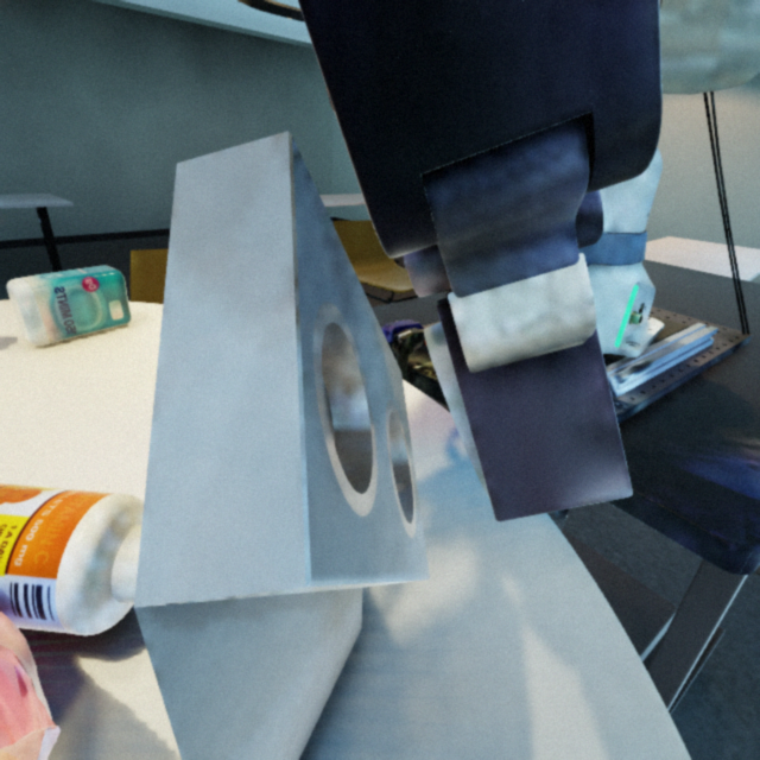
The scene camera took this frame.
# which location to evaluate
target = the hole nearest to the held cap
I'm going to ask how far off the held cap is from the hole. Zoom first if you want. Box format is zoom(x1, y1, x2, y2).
zoom(210, 280, 670, 740)
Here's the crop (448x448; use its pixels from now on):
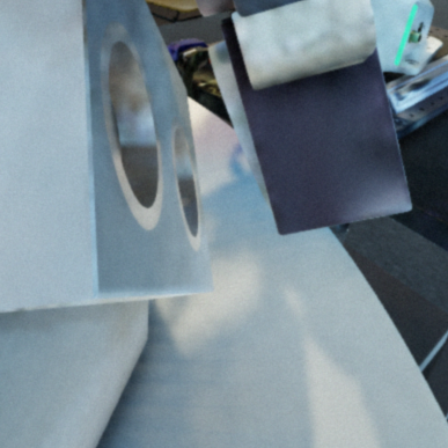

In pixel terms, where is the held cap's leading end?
(241, 129)

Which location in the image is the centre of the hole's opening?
(136, 123)

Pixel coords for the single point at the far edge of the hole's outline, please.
(153, 122)

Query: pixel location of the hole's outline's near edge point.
(113, 125)

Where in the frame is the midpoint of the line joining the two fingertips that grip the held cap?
(321, 174)

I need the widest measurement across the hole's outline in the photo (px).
169 px

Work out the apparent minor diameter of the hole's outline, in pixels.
40 px

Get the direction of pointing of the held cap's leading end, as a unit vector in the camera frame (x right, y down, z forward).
[-0.91, 0.37, 0.19]

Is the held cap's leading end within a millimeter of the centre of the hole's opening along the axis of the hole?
No

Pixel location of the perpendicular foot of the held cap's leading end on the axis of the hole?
(237, 104)

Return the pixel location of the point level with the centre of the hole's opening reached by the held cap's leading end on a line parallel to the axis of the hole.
(131, 148)

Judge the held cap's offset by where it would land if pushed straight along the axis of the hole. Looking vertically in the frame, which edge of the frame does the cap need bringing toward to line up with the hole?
The top edge

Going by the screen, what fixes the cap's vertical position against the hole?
Bring it higher

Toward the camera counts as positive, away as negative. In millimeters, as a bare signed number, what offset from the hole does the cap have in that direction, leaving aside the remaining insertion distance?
9.4

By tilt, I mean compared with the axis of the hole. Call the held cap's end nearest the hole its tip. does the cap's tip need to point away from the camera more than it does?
no
